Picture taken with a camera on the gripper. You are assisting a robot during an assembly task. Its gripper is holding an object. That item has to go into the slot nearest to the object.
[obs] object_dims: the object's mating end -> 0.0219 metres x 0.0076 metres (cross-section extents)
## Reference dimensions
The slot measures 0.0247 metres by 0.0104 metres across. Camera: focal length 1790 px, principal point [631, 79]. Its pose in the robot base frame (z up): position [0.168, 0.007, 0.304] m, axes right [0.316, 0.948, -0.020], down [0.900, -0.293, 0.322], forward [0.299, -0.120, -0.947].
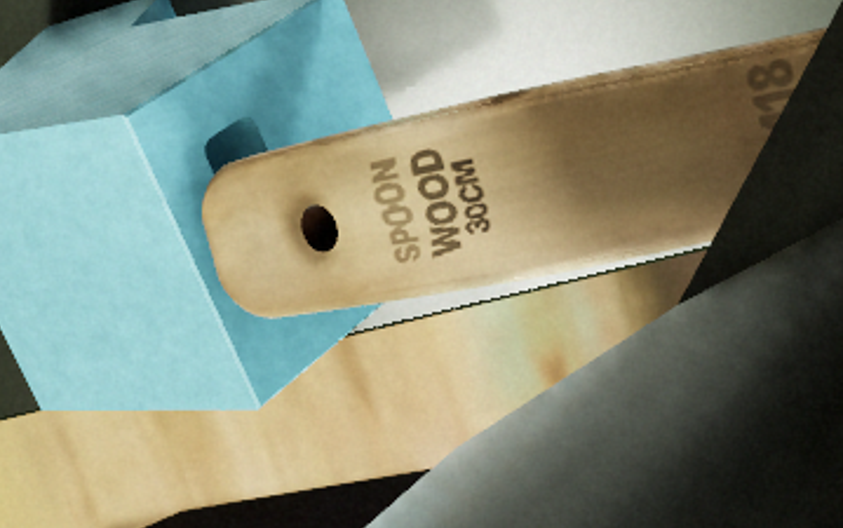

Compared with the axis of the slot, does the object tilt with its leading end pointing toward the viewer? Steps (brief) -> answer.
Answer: If it were straight, the object would be seen about 40° from end-on
It's seen about 42° from end-on
Its tail end leans 42 - 40 = 2° away from the viewer, so its leading end points toward the viewer
So: yes
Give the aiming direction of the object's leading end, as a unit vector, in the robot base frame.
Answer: [0.09, -0.89, -0.45]
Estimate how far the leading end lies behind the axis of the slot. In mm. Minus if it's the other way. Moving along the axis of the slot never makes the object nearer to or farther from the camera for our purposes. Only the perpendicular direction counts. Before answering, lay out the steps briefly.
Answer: Leading end at [224, 244], slot at [261, 206]
Gap along the axis ≈ 2.1 mm
Pushed straight in, it lands at [214, 245]
Its miss has a component of 49.7 px toward the viewer
Scale that way ≈ 5.66 px/mm
Offset = 49.7 / 5.66 = 8.8 mm
So: -8.8
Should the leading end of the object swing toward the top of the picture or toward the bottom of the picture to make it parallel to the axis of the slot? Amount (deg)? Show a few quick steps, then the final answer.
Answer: Leading end at [224, 244]
50 mm back along its center line: [509, 185]
If it were straight, that would be at [504, 220]
The difference has a component of 34.4 px toward the top of the picture
At about 8.45 px/mm, that's 34.4 / 8.45 = 4.1 mm
Its tail end leans asin(4.1 / 50) = 5° that way, so its leading end points toward the bottom of the picture
So: up, 5°
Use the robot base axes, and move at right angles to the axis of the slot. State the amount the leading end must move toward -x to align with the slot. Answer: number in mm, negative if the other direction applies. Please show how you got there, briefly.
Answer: Move toward the bottom of the picture ≈ -4.6 mm, along [0.91, -0.20, 0.37]
Move away from the viewer ≈ 8.8 mm, along [0.42, 0.47, -0.77]
x: -4.6 × 0.91 + 8.8 × 0.42 = -0.5 mm
So: 0.5
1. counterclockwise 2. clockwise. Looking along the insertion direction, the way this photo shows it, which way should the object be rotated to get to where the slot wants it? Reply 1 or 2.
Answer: 1
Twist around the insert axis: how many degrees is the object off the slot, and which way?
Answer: 14°, clockwise
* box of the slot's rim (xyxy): [199, 111, 318, 302]
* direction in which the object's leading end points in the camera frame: [-0.81, 0.19, 0.56]
